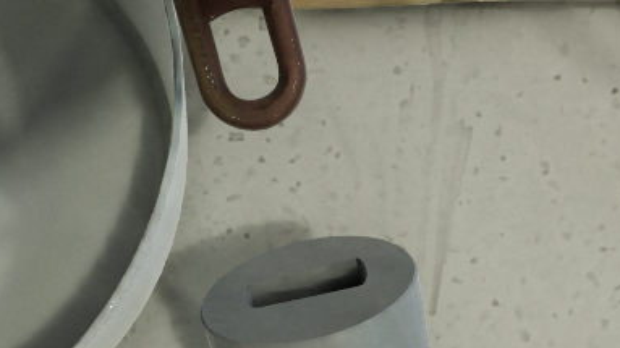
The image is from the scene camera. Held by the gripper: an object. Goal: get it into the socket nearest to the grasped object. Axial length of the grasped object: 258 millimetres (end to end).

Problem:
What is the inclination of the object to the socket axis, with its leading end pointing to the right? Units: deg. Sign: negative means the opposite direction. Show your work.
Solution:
Leading end at (266, 129)
20 mm back along its center line: (238, 22)
If it were straight, that would be at (240, 22)
The difference has a component of 2.1 px to the left
At about 5.51 px/mm, that's 2.1 / 5.51 = 0.4 mm
Its tail end leans asin(0.4 / 20) = 1° that way, so its leading end points to the right
Final answer: +1
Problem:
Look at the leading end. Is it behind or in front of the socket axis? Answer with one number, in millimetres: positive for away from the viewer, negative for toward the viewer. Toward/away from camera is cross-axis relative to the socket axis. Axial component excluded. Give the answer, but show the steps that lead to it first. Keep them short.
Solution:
Leading end at (266, 129), socket at (306, 284)
Gap along the axis ≈ 35.0 mm
Pushed straight in, it lands at (306, 289)
Its miss has a component of 5.0 px toward the viewer
Scale that way ≈ 2.16 px/mm
Offset = 5.0 / 2.16 = 2.3 mm
Final answer: -2.3
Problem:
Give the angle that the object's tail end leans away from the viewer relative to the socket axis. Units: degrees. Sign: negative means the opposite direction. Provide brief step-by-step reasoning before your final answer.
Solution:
If it were straight, the object would be seen about 74° from end-on
It's seen about 91° from end-on
Its tail end leans 91 - 74 = 17° away from the viewer, so its leading end points toward the viewer
Final answer: +17
